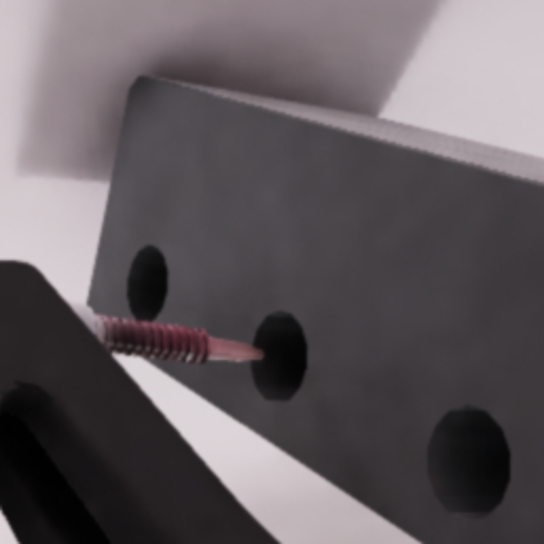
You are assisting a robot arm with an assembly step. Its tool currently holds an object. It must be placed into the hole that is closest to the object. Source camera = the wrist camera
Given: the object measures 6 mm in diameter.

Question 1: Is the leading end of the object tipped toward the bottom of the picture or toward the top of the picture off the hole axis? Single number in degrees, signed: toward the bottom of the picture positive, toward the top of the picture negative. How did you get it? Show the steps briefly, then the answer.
Leading end at (263, 355)
10 mm back along its center line: (187, 345)
If it were straight, that would be at (187, 350)
The difference has a component of 5.4 px toward the top of the picture
At about 9.38 px/mm, that's 5.4 / 9.38 = 0.6 mm
Its tail end leans asin(0.6 / 10) = 3° that way, so its leading end points toward the bottom of the picture
=> 3

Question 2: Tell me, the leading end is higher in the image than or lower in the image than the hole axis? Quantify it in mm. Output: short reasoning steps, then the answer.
Leading end at (263, 355), hole at (278, 357)
Gap along the axis ≈ 3.8 mm
Pushed straight in, it lands at (290, 356)
Its miss has a component of 1.6 px toward the top of the picture
Scale that way ≈ 8.88 px/mm
Offset = 1.6 / 8.88 = 0.2 mm
=> Higher, 0.2 mm

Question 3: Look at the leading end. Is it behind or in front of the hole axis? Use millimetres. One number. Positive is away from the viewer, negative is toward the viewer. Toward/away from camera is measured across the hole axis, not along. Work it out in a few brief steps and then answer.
Leading end at (263, 355), hole at (278, 357)
Gap along the axis ≈ 3.8 mm
Pushed straight in, it lands at (290, 356)
Its miss has a component of 12.7 px toward the viewer
Scale that way ≈ 5.43 px/mm
Offset = 12.7 / 5.43 = 2.3 mm
=> -2.3

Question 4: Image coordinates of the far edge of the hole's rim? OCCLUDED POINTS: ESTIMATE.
(250, 355)

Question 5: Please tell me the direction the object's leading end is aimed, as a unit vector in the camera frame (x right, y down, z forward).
[0.87, 0.13, 0.47]
